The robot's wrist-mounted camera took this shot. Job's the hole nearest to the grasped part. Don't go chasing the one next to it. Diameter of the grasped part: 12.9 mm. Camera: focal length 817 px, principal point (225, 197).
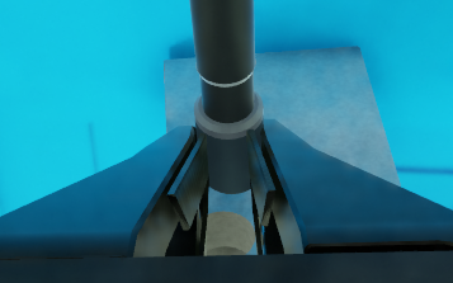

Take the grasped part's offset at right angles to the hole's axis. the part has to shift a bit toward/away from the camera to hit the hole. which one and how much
toward, 2.2 mm

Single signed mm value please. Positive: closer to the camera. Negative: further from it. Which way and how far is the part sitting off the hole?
-2.2

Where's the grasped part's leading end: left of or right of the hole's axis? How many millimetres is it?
right, 2.8 mm

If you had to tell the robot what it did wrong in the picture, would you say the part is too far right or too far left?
I'd say it's too far right.

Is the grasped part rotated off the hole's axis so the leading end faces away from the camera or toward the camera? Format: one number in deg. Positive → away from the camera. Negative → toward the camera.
5.0

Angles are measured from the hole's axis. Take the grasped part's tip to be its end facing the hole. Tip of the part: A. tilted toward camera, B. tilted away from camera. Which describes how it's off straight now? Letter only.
B

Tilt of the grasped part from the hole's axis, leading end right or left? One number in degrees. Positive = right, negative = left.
1.1
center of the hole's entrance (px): (222, 236)
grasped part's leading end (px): (232, 171)
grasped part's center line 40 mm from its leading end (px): (222, 20)
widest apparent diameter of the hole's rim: 66 px
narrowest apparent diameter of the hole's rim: 51 px
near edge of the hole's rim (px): (223, 262)
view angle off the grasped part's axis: 38.6 degrees
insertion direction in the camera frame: [0.03, 0.67, 0.75]
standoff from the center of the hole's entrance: 18.2 mm
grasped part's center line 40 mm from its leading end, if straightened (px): (226, 7)
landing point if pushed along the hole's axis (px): (234, 228)
